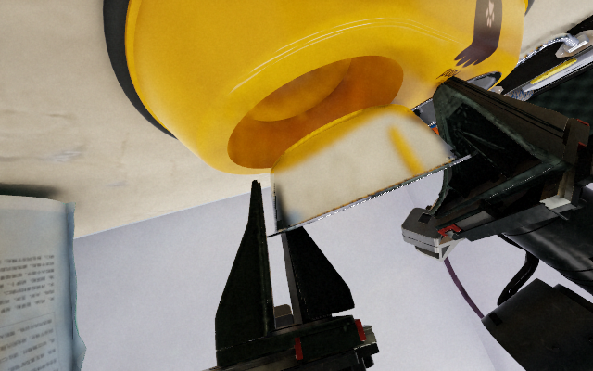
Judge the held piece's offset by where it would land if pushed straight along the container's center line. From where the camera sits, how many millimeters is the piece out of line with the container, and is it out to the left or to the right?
8.2 mm, to the right
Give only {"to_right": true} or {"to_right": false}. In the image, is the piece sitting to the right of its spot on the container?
{"to_right": true}
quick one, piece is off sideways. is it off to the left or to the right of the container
to the right
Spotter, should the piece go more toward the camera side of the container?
Yes
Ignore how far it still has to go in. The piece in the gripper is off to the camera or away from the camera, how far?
Away from the camera, 3.8 mm.
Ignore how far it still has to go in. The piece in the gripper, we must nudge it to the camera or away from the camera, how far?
To the camera, 3.8 mm.
